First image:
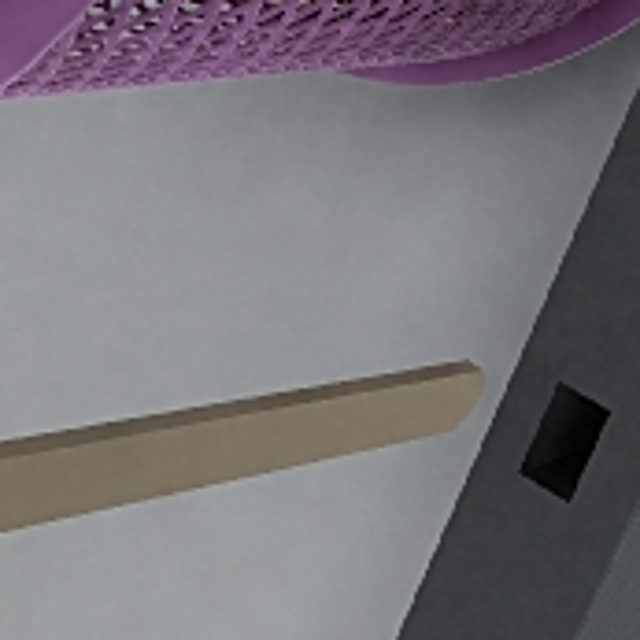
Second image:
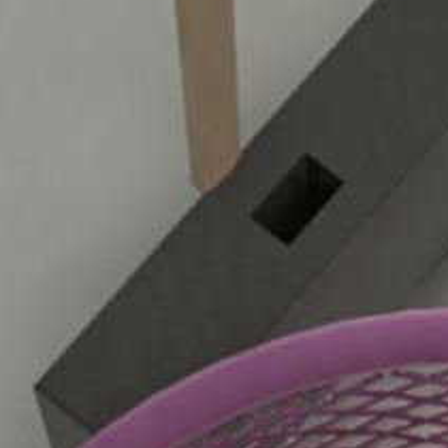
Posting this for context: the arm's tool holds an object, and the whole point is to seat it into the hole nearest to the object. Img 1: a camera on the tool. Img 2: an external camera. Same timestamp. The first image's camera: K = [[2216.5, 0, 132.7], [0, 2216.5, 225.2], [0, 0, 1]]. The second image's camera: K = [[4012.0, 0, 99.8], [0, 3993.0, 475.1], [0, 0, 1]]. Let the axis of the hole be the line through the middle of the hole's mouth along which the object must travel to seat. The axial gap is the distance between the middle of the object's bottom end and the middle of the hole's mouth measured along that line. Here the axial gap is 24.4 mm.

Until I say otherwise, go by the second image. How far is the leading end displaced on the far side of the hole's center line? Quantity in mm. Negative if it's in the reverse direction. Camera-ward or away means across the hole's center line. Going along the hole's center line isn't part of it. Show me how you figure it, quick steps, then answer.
The second image: leading end at (216, 174), hole at (297, 199)
The first image: leading end at (470, 393), hole at (564, 442)
Let g be the gap along the axis, d the offset away from the second image's camera, and s the offset to the right in the second image
s ≈ -6.9 mm
In the second image it looks 2.5 mm out along the axis: 0.31 g + 0.95 d + 0.03 s = 2.5
In the first image it looks 4.6 mm out along the axis: 0.45 g + 0.03 d + 0.89 s = 4.6
Solving: g = 24.2 mm, d = -5.0 mm
Answer: -5.0
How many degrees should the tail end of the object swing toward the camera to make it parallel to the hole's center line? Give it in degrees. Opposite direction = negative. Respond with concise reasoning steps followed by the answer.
If it were straight, the object would be seen about 19° from end-on
It's seen about 17° from end-on
Its tail end leans 19 - 17 = 2° toward the camera, so its leading end points away from the camera
Answer: -2
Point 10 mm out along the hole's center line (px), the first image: (504, 462)
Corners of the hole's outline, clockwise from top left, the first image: (559, 380), (611, 411), (569, 503), (518, 472)
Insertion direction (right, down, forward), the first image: [0.59, -0.06, 0.81]
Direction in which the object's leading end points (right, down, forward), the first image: [0.60, -0.04, 0.80]
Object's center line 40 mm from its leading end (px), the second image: (205, 22)
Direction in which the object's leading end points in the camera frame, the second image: [0.05, 0.21, 0.98]
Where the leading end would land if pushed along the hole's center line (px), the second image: (225, 259)
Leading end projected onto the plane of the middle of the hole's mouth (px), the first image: (623, 352)
